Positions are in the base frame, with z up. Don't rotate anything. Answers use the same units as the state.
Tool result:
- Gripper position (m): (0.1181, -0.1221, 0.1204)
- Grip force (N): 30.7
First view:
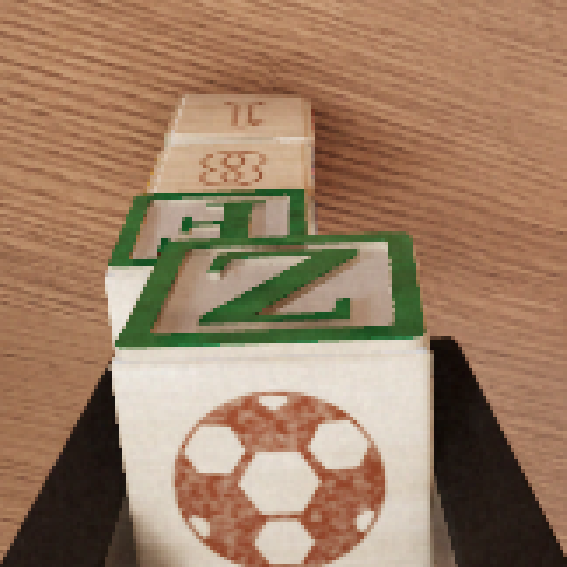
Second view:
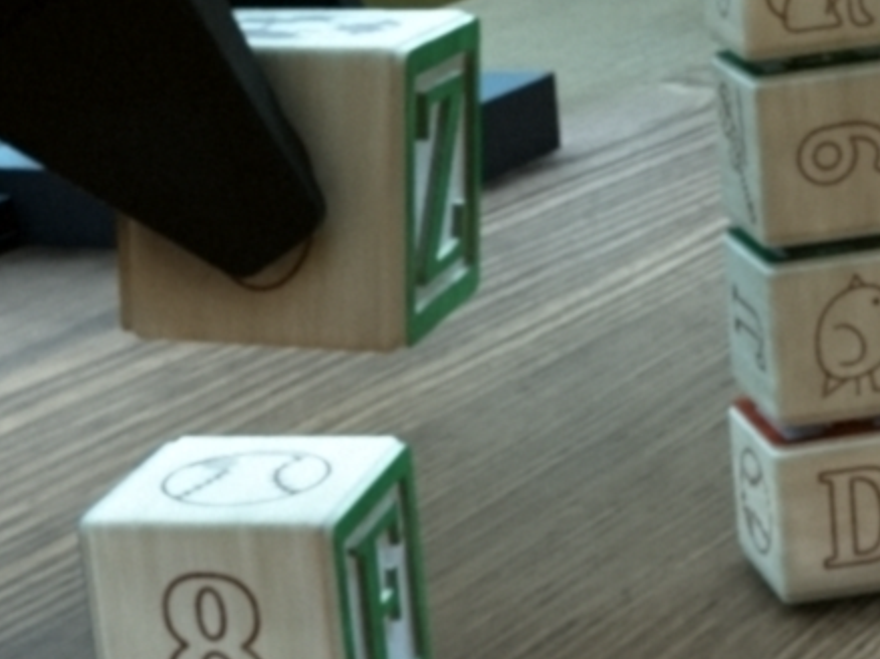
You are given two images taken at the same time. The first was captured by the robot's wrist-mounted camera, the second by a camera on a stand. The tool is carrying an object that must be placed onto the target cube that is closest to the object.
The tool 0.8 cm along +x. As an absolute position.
(0.1261, -0.1221, 0.1204)

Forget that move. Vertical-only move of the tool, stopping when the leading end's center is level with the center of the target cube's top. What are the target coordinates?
(0.1181, -0.1221, 0.0984)
